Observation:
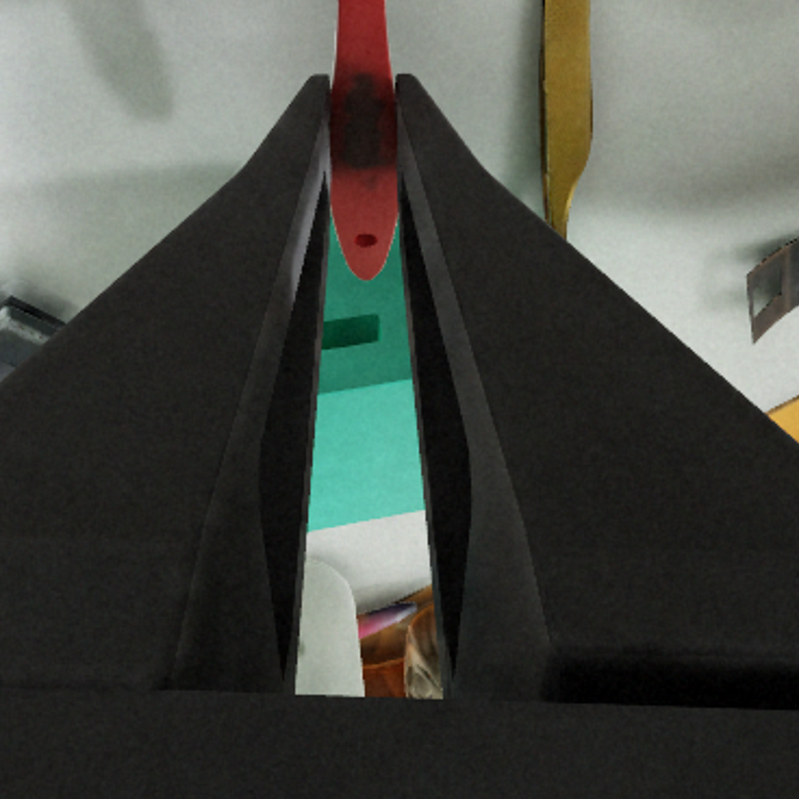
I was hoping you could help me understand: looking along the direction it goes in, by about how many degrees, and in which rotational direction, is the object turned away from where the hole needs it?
7.6° clockwise
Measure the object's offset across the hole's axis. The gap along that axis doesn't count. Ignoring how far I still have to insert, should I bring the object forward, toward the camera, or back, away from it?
I should bring it forward.
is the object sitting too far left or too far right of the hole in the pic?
too far right
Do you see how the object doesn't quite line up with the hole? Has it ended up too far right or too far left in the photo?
It's ended up too far right.
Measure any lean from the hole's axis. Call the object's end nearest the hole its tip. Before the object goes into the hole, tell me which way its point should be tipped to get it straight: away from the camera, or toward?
Toward
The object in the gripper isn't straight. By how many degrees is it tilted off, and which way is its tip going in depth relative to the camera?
7.5°, tip away from the camera
